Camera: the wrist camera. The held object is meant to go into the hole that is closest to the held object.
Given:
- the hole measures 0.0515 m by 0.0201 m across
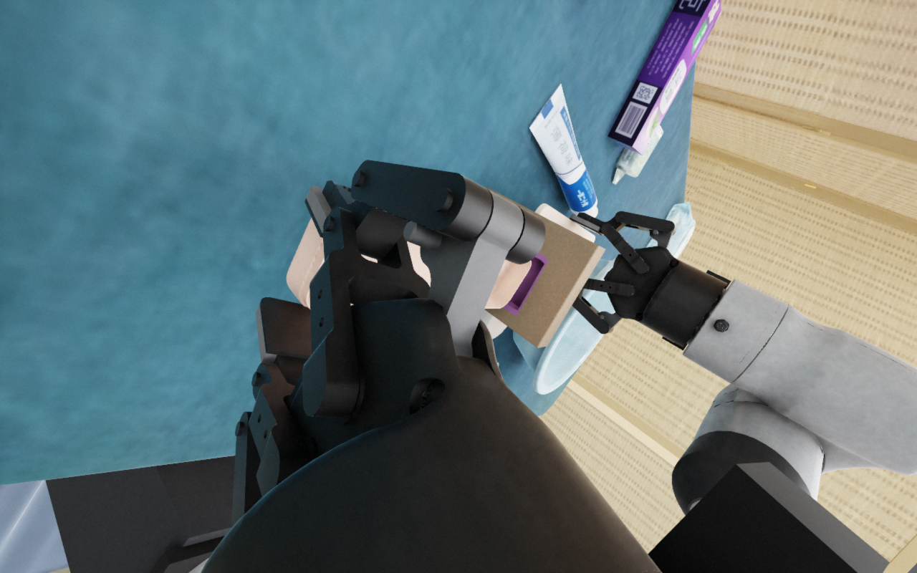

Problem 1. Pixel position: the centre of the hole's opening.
(522, 281)

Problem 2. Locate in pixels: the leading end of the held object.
(512, 279)

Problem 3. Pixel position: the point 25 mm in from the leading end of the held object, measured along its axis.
(498, 277)

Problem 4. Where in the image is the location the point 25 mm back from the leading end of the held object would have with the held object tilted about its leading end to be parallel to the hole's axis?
(498, 276)

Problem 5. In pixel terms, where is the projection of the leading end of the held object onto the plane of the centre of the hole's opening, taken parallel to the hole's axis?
(527, 281)

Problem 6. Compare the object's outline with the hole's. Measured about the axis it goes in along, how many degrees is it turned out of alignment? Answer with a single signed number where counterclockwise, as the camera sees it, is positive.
-4 degrees

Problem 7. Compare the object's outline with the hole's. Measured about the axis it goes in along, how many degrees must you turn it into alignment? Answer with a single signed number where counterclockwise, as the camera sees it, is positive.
+4 degrees

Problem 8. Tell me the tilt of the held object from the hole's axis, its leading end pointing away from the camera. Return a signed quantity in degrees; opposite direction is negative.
0

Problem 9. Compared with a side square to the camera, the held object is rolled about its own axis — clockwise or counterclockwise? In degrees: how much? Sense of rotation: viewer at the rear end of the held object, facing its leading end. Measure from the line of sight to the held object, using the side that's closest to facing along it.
28° clockwise

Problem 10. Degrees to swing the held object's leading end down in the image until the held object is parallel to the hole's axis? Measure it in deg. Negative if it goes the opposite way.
1

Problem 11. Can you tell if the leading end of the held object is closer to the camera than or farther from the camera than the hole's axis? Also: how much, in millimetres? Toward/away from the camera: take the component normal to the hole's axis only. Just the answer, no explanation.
5.4 mm closer
